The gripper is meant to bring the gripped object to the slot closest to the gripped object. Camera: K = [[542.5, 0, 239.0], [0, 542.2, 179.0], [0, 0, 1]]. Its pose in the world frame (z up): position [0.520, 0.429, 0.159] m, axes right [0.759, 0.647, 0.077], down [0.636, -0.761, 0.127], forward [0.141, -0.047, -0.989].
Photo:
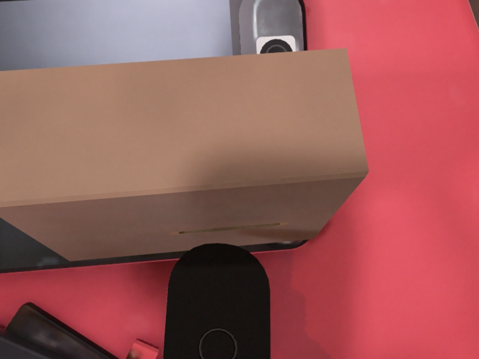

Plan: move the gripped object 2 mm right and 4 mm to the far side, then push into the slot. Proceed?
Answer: No. Tilt the gripped object's rear end 6.7° right and 6.1° to the far side, pivoting on its leading end. Then make that move, and push it straight in.

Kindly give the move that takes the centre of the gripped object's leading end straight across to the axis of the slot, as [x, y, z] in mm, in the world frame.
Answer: [2.6, 0.3, -3.5]

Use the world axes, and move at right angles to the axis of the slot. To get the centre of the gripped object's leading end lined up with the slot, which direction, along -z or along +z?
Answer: -z

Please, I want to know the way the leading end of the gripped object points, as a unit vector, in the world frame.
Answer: [-0.51, 0.69, -0.51]

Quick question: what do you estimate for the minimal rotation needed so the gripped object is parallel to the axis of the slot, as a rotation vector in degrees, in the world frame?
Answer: [2, 6, 6]
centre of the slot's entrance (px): (230,228)
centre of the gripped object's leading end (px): (220,244)
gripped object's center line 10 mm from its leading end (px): (219,301)
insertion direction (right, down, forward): [-0.10, -0.95, 0.30]
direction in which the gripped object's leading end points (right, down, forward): [0.02, -0.92, 0.40]
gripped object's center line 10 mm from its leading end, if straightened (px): (226,301)
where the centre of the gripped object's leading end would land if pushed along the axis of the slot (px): (219,224)
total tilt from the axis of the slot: 9.0°
